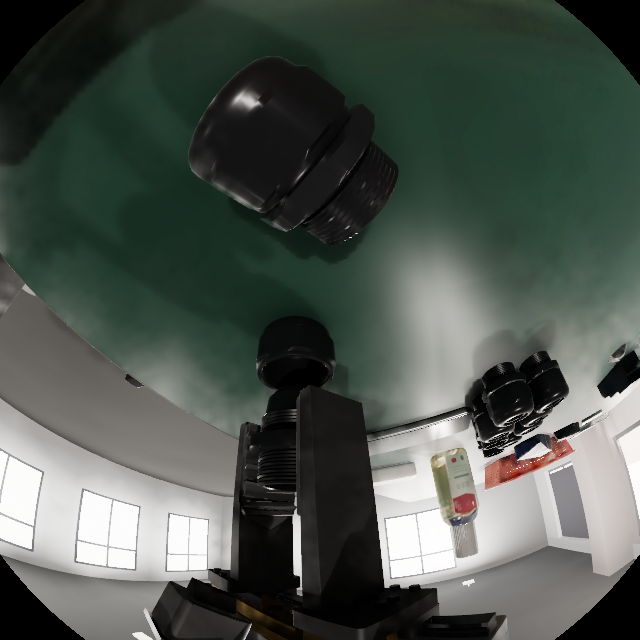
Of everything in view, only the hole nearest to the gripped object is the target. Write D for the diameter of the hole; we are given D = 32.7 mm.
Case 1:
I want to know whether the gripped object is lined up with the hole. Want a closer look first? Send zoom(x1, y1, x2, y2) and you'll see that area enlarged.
zoom(190, 360, 390, 560)
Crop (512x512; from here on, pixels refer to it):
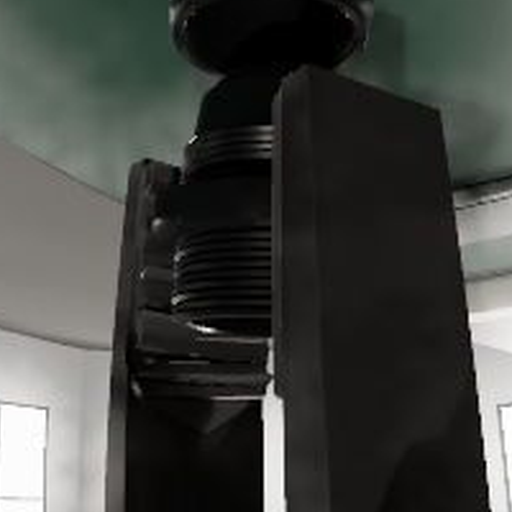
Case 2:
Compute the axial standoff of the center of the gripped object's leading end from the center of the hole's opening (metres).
0.008 m
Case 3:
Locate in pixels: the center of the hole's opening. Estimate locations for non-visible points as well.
(269, 41)
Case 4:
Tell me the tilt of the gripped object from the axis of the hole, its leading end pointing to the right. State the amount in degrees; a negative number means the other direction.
+1
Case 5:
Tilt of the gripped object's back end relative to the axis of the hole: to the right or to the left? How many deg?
left, 1°
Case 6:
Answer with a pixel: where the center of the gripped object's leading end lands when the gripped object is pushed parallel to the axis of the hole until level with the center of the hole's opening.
(273, 50)
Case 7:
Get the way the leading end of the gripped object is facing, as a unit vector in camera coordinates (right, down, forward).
[-0.03, -0.74, 0.67]
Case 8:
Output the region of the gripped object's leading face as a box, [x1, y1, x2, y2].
[214, 59, 333, 112]
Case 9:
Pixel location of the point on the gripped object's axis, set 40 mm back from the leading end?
(271, 296)
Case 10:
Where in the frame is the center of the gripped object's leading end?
(274, 87)
